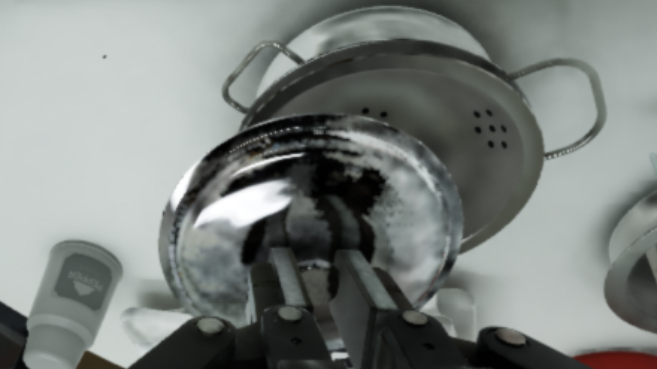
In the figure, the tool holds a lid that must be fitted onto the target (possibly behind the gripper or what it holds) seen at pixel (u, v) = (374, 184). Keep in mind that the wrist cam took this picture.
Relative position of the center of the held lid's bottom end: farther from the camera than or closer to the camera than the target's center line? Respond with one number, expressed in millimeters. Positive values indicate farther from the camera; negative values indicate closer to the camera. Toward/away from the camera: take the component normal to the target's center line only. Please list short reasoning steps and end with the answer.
Leading end at (305, 249), target at (374, 184)
Gap along the axis ≈ 26.5 mm
Pushed straight on, it lands at (306, 193)
Its miss has a component of 6.2 px farther from the camera
Scale that way ≈ 2.03 px/mm
Offset = 6.2 / 2.03 = 3.1 mm
Final answer: +3.1
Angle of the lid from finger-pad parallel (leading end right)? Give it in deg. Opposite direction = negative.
+1
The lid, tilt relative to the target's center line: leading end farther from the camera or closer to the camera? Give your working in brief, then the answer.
If it were straight, the lid would be seen about 50° from end-on
It's seen about 39° from end-on
Its rear end leans 50 - 39 = 11° closer to the camera, so its leading end points farther from the camera
Final answer: Farther
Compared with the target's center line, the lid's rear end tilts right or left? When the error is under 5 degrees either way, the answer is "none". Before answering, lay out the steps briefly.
Leading end at (305, 249)
10 mm back along its center line: (309, 269)
If it were straight, that would be at (304, 273)
The difference has a component of 5.5 px right
At about 3.25 px/mm, that's 5.5 / 3.25 = 1.7 mm
Its rear end leans asin(1.7 / 10) = 10° that way, so its leading end points left
Final answer: Right
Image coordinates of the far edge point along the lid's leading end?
(318, 349)
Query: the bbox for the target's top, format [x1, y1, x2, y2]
[230, 53, 543, 272]
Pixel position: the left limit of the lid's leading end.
(161, 265)
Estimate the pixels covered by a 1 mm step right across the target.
3.1
